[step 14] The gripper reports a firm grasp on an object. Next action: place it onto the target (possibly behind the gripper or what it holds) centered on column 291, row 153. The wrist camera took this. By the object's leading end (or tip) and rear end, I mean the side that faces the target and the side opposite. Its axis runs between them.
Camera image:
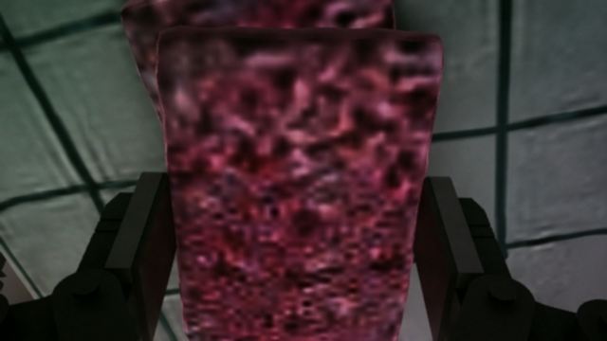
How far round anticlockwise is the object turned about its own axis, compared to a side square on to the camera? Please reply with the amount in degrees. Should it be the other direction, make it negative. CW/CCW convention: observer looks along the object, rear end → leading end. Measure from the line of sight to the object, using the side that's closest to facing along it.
-0.1
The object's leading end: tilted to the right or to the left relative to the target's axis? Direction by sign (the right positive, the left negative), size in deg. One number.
+0.8
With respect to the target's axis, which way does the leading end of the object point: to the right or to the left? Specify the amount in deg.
right, 0.8°
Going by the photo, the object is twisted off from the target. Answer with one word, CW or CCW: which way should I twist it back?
CCW
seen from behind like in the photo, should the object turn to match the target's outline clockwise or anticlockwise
anticlockwise
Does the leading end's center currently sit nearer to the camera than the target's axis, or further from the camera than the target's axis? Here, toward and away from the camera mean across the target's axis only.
further
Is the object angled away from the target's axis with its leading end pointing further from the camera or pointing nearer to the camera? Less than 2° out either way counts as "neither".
further
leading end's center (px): (295, 204)
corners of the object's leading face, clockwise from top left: (153, 20), (444, 27), (397, 336), (186, 332)
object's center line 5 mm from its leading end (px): (295, 216)
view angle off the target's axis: 39.2°
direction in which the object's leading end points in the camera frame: [0.00, -0.55, 0.84]
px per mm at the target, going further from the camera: 3.0
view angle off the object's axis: 36.1°
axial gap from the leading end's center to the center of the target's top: 12.3 mm
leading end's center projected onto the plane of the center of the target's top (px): (295, 172)
